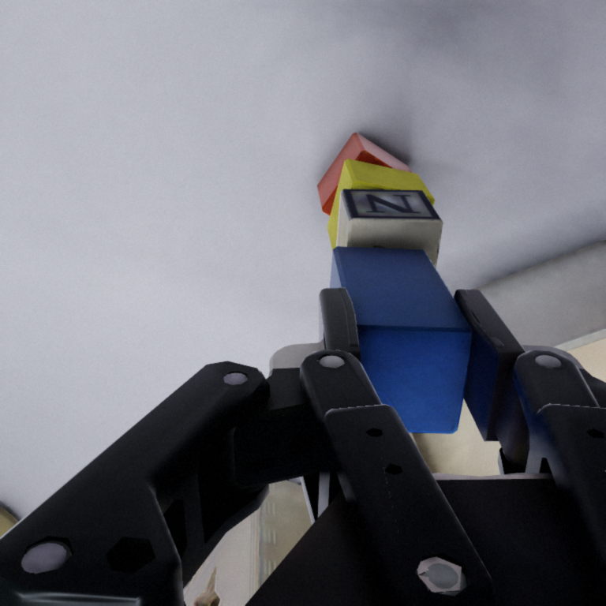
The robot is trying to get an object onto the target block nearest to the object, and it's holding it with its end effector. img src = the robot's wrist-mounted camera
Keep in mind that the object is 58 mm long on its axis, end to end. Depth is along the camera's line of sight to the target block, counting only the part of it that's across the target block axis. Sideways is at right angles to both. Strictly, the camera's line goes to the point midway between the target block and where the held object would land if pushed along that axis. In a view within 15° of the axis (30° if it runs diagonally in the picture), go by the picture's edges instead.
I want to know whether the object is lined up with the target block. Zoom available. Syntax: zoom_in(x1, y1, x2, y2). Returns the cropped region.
zoom_in(220, 160, 530, 470)
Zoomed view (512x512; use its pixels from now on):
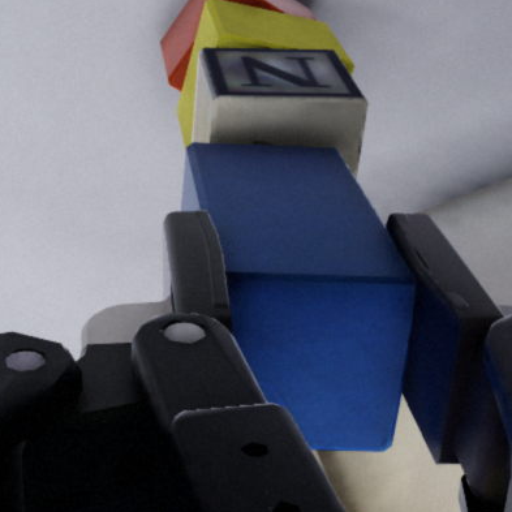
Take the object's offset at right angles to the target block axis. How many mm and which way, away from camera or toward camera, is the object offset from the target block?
5.2 mm away from the camera.
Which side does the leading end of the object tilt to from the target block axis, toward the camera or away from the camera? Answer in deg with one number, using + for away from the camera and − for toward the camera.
5
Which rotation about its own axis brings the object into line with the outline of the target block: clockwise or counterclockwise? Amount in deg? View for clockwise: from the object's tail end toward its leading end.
Counterclockwise, 1 degree
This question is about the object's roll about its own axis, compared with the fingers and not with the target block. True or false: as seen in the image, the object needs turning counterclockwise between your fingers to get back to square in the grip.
True
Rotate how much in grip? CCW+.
+2°
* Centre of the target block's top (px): (284, 169)
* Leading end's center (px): (255, 215)
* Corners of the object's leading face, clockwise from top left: (184, 140), (340, 146), (321, 285), (174, 280)
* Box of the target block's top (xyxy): [202, 95, 370, 237]
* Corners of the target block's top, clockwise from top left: (213, 95), (370, 98), (348, 237), (202, 235)
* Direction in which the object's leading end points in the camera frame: [-0.03, -0.40, 0.92]
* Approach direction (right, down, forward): [-0.05, -0.48, 0.88]
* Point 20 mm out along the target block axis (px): (303, 217)
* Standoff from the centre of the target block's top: 4.2 mm
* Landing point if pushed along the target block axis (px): (252, 205)
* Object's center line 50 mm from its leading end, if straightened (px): (303, 366)
